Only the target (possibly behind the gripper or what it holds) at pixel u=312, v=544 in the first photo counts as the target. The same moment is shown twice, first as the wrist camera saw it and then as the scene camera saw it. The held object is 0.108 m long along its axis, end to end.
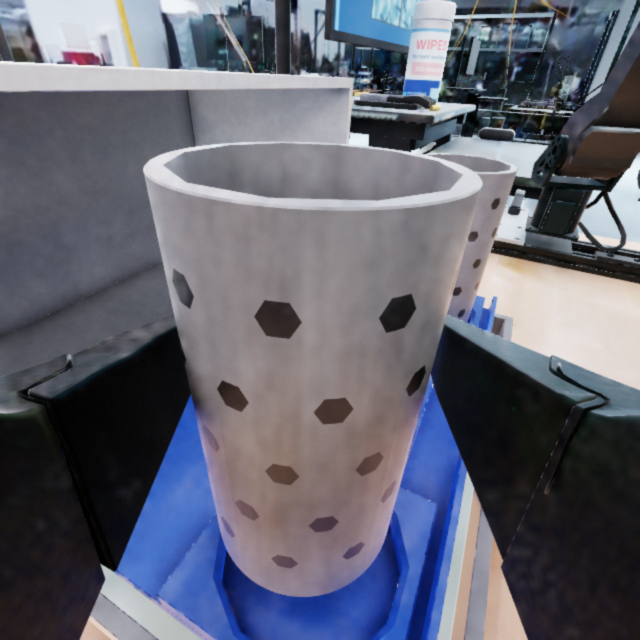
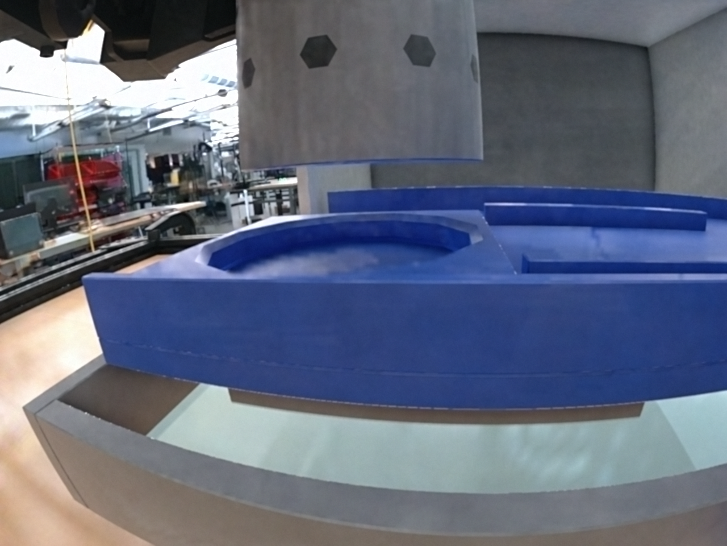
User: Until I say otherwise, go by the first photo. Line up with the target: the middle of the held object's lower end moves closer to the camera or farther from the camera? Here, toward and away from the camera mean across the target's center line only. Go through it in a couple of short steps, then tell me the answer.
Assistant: The first photo: leading end at [305, 497], target at [312, 544]
The second photo: leading end at [361, 162], target at [338, 233]
Let g be the gap along the axis, d the offset away from the first photo's camera, and s the offset to the right in the first photo
s ≈ -3.1 mm
In the first photo it looks 13.4 mm out along the axis: 0.4 g + 0.91 d + 0.02 s = 13.4
In the second photo it looks 16.8 mm out along the axis: 0.98 g + 0.03 d - 0.18 s = 16.8
Solving: g = 16.3 mm, d = 7.6 mm
=> Closer
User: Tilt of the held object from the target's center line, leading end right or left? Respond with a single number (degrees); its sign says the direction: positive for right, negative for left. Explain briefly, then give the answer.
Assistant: Leading end at [305, 497]
50 mm back along its center line: [308, 392]
If it were straight, that would be at [308, 395]
The difference has a component of 0.1 px right
At about 3.71 px/mm, that's 0.1 / 3.71 = 0.0 mm
Its upper end leans asin(0.0 / 50) = 0° that way
=> 0
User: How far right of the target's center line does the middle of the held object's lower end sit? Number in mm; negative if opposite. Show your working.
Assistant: Leading end at [305, 497], target at [312, 544]
Gap along the axis ≈ 16.3 mm
Pushed straight in, it lands at [304, 521]
Its miss has a component of 8.6 px left
Scale that way ≈ 2.75 px/mm
Offset = 8.6 / 2.75 = 3.1 mm
=> -3.1
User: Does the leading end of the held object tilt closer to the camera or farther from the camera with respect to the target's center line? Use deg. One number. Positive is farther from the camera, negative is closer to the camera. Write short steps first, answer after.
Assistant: If it were straight, the held object would be seen about 29° from end-on
It's seen about 31° from end-on
Its upper end leans 31 - 29 = 2° farther from the camera, so its leading end points closer to the camera
=> -2
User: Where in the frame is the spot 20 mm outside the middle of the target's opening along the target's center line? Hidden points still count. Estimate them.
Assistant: [313, 514]
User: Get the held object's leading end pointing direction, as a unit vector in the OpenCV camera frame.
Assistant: [-0.04, 0.84, 0.54]
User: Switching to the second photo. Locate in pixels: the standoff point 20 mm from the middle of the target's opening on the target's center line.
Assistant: [331, 149]
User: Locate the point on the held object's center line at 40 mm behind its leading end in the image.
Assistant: [354, 10]
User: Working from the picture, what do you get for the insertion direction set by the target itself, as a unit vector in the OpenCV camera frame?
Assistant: [0.07, 0.96, 0.28]
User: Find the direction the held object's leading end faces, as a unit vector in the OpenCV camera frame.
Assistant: [0.04, 0.96, 0.28]
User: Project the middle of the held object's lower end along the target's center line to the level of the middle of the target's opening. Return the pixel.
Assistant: [366, 228]
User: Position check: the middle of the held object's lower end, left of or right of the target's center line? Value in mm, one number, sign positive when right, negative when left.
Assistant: 6.9
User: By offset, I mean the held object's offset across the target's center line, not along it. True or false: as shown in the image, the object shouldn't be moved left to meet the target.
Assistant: False
